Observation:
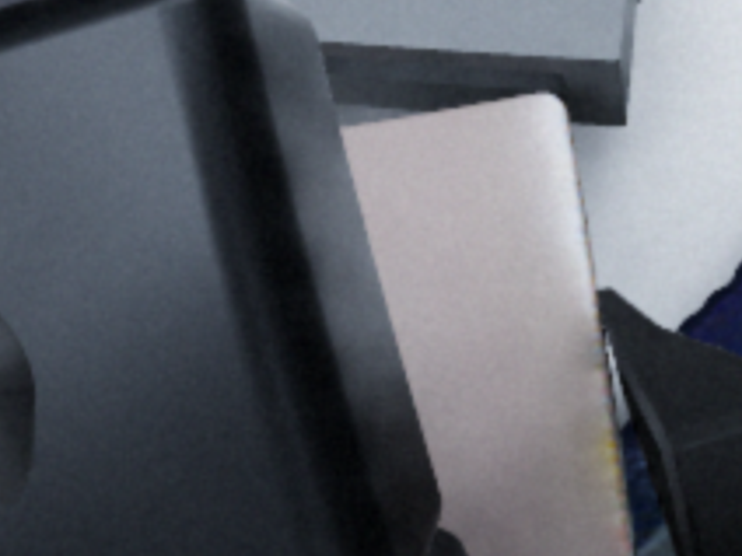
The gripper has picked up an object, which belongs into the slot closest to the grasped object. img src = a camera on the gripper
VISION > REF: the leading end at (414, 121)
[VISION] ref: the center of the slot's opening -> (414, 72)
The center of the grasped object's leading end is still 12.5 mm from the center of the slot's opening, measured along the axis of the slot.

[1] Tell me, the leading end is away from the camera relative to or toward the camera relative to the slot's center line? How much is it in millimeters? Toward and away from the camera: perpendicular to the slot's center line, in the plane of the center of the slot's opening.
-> Can't tell exactly from this view: somewhere between 7.0 mm toward and 3.0 mm away. I'd look again from closer, or from another side.
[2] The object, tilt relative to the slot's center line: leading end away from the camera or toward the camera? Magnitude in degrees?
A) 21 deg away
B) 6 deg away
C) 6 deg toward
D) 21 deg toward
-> B
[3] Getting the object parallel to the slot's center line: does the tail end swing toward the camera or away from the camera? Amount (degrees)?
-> away, 6 deg
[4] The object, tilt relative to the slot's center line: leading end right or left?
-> left
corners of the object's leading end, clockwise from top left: (272, 135), (553, 87), (557, 103), (287, 149)
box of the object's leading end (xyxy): [272, 87, 557, 149]
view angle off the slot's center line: 69 deg
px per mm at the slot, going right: 4.3
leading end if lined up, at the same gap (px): (405, 121)
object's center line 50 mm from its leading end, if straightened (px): (372, 336)
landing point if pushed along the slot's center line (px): (424, 71)
